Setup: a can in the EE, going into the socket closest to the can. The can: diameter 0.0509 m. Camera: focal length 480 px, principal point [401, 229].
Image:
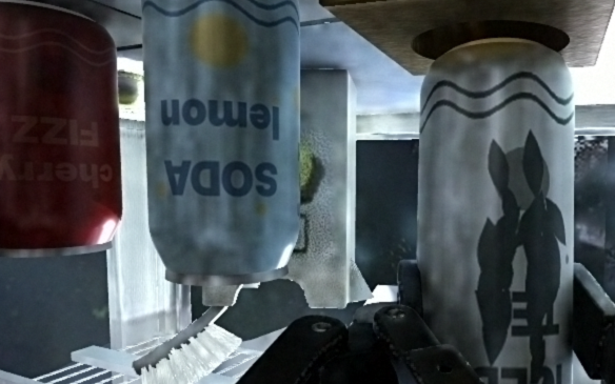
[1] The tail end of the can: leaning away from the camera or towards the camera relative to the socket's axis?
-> towards
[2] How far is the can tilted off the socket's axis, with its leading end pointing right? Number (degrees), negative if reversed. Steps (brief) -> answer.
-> Leading end at [495, 61]
50 mm back along its center line: [493, 207]
If it were straight, that would be at [490, 208]
The difference has a component of 3.0 px right
At about 2.96 px/mm, that's 3.0 / 2.96 = 1.0 mm
Its tail end leans asin(1.0 / 50) = 1° that way, so its leading end points left
=> -1
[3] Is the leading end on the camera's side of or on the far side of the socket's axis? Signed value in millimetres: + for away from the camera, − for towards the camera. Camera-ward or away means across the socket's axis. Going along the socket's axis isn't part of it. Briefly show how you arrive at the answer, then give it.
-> Leading end at [495, 61], socket at [487, 46]
Gap along the axis ≈ 4.3 mm
Pushed straight in, it lands at [496, 48]
Its miss has a component of 2.8 px away from the camera
Scale that way ≈ 0.82 px/mm
Offset = 2.8 / 0.82 = 3.4 mm
=> 3.4
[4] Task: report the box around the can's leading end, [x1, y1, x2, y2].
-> [435, 34, 558, 82]
